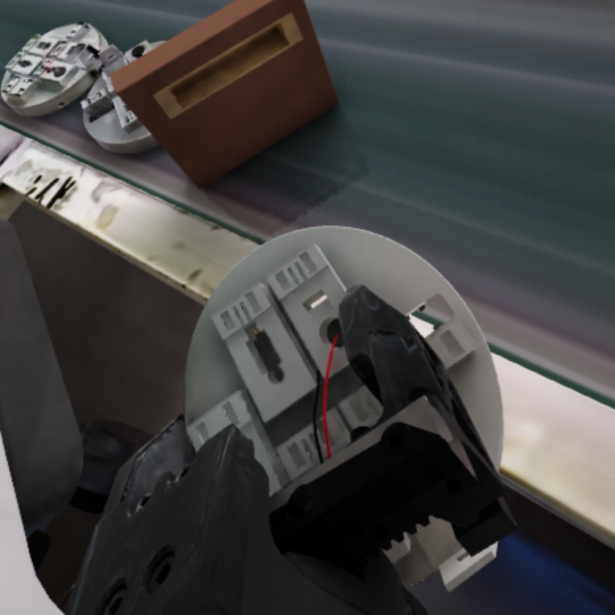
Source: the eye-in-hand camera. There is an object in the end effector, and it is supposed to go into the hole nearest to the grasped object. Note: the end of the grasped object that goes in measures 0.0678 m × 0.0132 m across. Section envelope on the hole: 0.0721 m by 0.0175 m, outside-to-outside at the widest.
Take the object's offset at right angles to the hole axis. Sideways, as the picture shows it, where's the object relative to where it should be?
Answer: Too far left
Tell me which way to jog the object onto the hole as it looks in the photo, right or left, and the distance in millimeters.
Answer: Right, 33 millimeters
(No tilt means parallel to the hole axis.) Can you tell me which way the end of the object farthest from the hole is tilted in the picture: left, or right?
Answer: Right
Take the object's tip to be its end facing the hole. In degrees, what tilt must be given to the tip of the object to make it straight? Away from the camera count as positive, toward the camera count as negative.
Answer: +13°
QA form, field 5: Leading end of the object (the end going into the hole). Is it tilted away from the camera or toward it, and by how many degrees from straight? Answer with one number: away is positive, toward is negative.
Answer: -13°
